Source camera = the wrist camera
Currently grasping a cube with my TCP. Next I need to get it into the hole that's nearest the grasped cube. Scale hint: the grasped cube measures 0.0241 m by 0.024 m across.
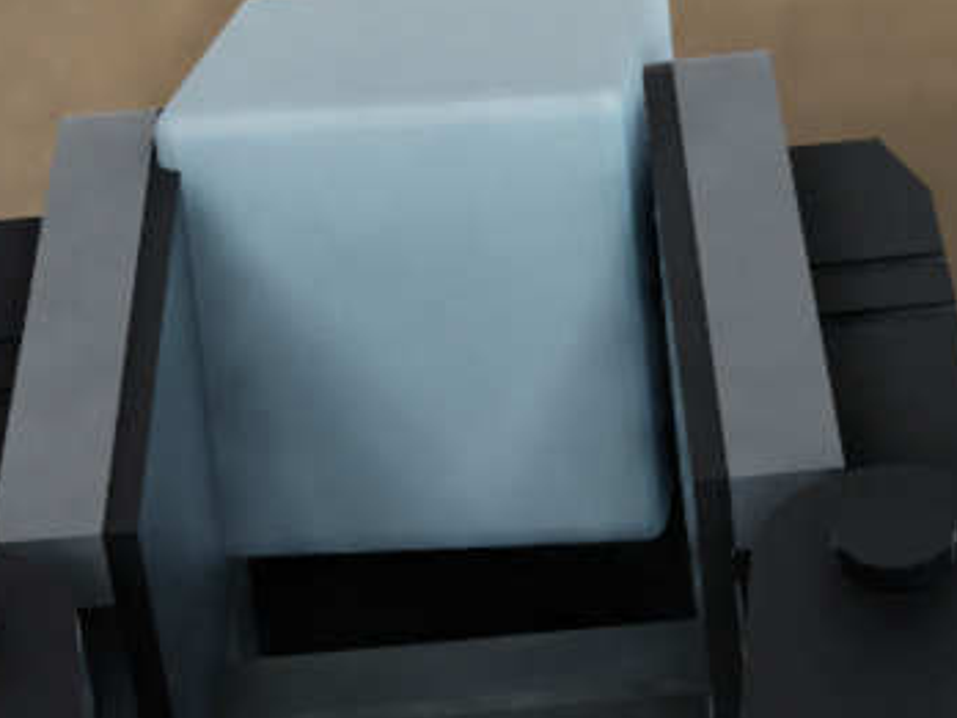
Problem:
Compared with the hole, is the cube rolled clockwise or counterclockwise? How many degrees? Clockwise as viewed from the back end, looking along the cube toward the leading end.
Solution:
clockwise, 8°

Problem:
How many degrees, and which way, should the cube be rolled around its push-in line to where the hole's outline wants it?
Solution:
8° counterclockwise.

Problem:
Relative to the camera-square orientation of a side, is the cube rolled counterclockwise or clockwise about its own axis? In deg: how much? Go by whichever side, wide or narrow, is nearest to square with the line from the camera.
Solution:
clockwise, 10°

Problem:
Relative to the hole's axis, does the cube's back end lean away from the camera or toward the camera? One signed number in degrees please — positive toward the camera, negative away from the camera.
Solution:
0

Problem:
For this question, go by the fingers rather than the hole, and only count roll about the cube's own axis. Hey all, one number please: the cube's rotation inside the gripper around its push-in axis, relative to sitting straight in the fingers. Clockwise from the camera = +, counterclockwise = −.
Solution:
7°

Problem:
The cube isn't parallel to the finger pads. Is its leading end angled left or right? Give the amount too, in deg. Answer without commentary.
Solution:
0°

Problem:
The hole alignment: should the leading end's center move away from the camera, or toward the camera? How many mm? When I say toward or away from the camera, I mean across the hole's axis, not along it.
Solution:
toward, 3 mm

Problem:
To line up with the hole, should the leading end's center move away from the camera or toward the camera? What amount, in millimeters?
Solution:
toward, 3 mm

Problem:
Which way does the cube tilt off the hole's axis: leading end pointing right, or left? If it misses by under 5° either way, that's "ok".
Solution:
ok
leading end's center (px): [465, 466]
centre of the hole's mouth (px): [468, 538]
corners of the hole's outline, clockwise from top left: [239, 469], [699, 427], [730, 616], [206, 663]
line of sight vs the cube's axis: 69°
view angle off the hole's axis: 68°
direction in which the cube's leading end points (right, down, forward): [0.10, 0.96, 0.25]
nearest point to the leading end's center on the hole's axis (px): [463, 489]
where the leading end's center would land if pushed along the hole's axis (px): [470, 514]
